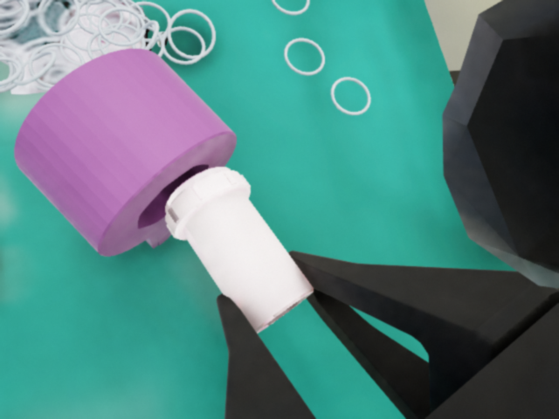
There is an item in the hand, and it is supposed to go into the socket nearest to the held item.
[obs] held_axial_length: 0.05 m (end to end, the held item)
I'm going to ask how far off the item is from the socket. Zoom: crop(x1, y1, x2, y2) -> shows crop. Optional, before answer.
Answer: crop(80, 80, 360, 360)
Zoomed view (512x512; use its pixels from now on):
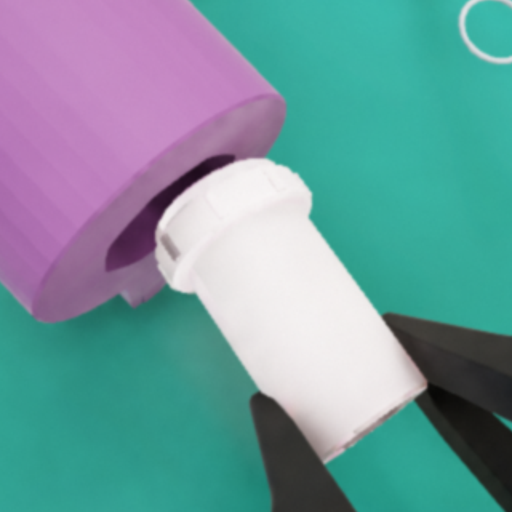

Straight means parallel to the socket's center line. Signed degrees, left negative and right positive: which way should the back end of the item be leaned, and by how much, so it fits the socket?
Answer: +9°

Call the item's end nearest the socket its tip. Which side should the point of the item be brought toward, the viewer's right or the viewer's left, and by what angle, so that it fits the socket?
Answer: The viewer's left, 9°

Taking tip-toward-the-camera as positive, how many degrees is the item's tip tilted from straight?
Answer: -12 degrees

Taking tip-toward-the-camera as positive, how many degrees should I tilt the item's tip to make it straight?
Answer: 12 degrees

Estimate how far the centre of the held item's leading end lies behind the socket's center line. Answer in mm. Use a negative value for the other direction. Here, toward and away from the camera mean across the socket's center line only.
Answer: 1.5
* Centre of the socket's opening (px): (171, 212)
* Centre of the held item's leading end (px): (217, 203)
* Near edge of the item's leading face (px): (198, 177)
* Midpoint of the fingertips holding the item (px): (329, 376)
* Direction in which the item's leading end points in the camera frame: [-0.58, -0.77, 0.26]
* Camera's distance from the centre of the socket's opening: 14.1 cm
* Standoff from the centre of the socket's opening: 4.1 mm
